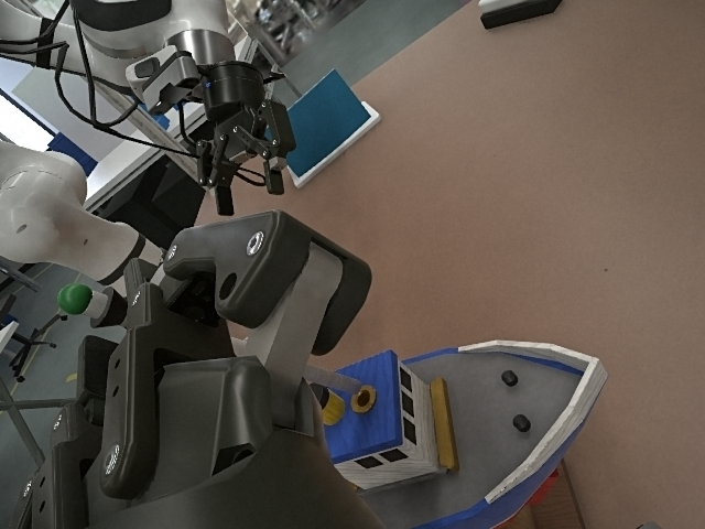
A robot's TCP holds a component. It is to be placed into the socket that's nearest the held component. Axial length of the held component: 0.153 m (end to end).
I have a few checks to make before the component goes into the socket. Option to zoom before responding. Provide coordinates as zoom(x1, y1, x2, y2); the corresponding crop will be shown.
zoom(300, 350, 420, 470)
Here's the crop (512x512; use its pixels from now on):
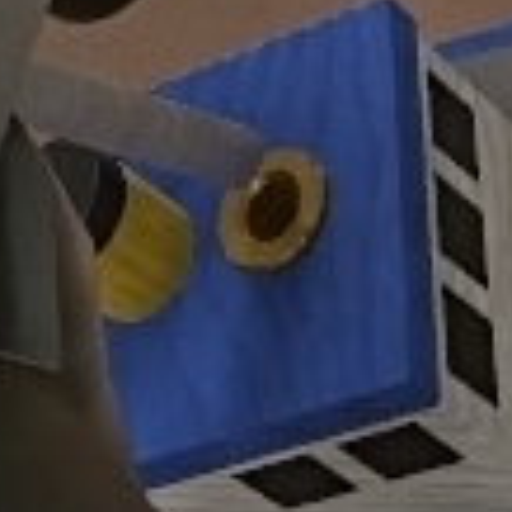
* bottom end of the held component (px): (248, 161)
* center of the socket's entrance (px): (267, 207)
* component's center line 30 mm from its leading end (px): (82, 108)
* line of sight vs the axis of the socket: 44 deg
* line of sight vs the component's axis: 44 deg
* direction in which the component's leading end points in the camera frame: [0.67, 0.38, 0.64]
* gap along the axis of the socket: 0.0104 m
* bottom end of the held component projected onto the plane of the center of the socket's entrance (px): (294, 196)
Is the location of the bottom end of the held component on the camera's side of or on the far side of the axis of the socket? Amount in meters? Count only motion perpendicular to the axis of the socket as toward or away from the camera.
camera's side, 0.0028 m
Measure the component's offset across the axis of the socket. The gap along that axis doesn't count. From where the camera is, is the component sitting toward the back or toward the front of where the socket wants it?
front
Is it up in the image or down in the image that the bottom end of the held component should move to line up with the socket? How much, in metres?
down, 0.0031 m
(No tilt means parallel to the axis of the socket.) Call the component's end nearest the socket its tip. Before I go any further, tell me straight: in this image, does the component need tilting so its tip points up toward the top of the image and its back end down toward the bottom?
No
